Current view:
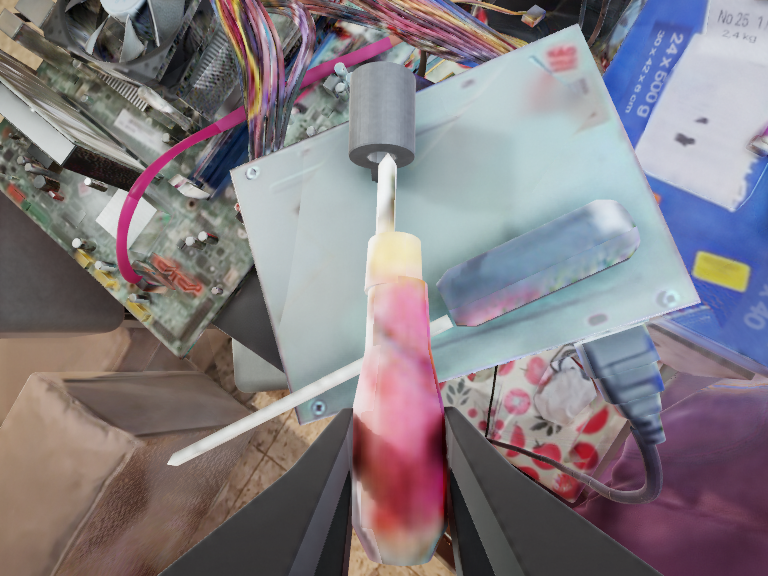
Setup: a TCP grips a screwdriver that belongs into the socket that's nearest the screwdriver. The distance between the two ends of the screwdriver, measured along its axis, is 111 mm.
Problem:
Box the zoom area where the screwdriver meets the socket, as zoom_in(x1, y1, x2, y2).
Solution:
zoom_in(340, 120, 510, 290)
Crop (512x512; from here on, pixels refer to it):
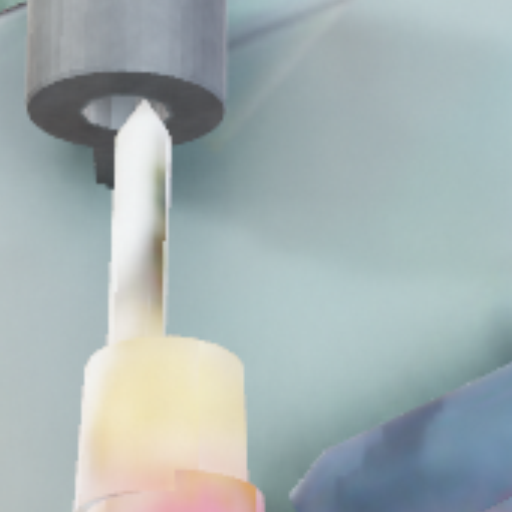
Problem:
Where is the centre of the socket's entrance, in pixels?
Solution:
[125, 113]
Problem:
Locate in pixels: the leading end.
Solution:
[144, 98]
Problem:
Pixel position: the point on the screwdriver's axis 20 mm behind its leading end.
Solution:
[139, 268]
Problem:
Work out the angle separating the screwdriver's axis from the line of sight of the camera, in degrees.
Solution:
53°
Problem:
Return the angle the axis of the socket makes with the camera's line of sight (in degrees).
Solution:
68°
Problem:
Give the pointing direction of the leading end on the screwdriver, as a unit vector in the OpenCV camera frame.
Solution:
[0.03, -0.94, 0.34]
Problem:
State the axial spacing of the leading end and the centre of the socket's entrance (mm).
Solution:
2.1 mm
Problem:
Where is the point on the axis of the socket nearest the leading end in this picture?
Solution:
[125, 132]
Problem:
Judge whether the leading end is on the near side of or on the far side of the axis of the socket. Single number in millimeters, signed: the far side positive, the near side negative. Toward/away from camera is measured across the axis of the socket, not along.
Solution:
-9.2
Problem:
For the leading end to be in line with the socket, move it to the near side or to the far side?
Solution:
Far side
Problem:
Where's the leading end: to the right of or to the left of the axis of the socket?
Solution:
Right
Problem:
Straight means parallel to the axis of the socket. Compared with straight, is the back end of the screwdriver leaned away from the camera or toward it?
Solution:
Toward the camera
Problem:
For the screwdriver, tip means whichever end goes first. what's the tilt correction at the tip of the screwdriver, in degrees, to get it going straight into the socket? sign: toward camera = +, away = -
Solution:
+14°
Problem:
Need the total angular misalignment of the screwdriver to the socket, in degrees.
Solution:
14°
